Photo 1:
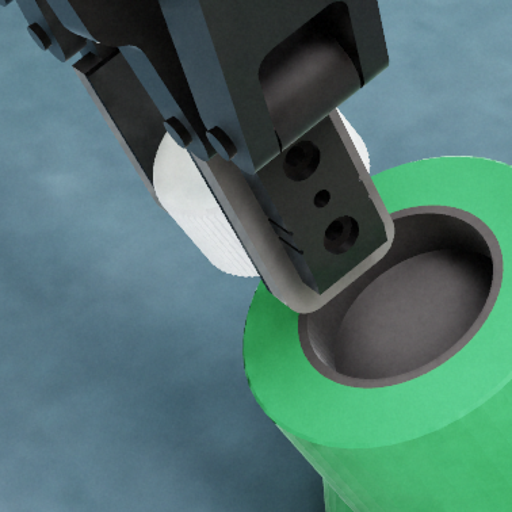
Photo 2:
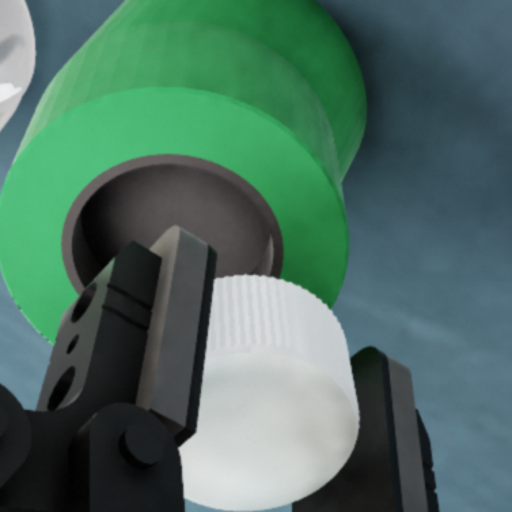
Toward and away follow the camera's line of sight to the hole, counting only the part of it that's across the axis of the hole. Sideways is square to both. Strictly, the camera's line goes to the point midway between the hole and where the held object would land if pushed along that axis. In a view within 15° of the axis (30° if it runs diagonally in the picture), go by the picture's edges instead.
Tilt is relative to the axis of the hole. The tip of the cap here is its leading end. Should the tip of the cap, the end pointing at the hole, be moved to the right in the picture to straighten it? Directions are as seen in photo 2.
Yes
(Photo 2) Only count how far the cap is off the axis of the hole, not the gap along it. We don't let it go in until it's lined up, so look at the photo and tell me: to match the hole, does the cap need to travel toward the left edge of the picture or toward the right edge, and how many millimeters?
Toward the left edge, 12.8 mm
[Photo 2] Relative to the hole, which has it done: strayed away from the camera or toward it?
away
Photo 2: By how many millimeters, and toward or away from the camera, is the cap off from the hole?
4.9 mm away from the camera.
